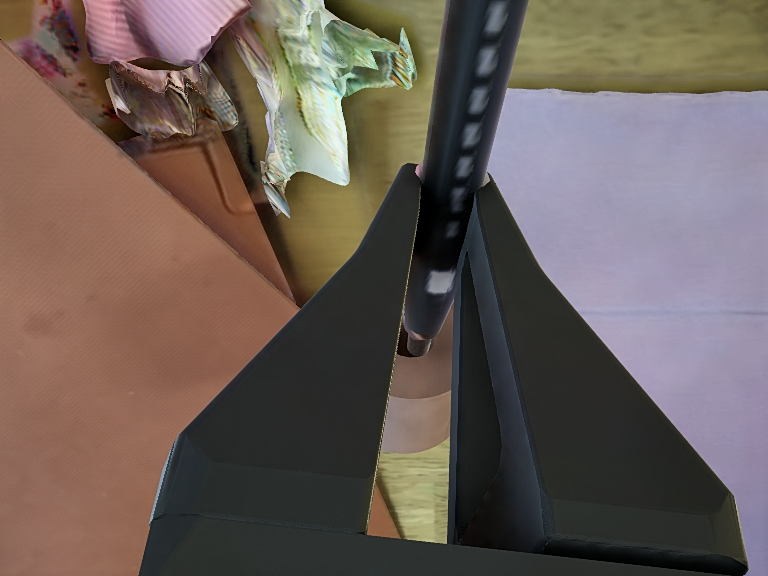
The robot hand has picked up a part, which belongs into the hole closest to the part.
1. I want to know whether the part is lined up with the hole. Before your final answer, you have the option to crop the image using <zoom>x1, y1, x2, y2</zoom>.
<zoom>320, 210, 580, 470</zoom>
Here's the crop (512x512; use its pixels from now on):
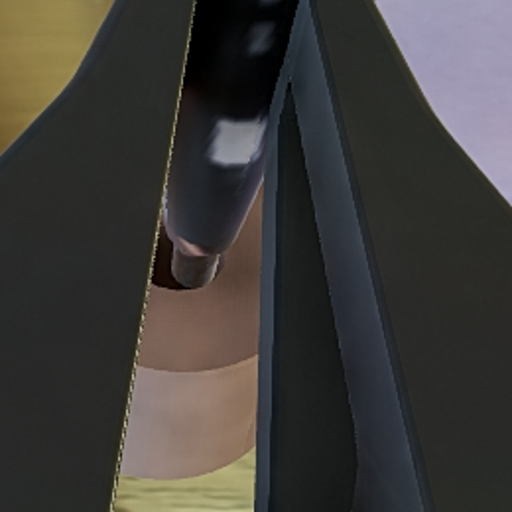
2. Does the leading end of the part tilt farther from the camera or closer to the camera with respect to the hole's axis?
farther
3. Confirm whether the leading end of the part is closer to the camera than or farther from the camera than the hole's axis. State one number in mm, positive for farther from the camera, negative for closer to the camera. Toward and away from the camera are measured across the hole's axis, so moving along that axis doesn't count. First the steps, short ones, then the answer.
Leading end at [193, 268], hole at [176, 249]
Gap along the axis ≈ 4.9 mm
Pushed straight in, it lands at [189, 290]
Its miss has a component of 38.5 px closer to the camera
Scale that way ≈ 6.3 px/mm
Offset = 38.5 / 6.3 = 6.1 mm
=> -6.1
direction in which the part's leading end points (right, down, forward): [-0.04, 0.51, 0.86]
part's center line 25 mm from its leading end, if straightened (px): [214, 142]
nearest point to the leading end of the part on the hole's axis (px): [179, 227]
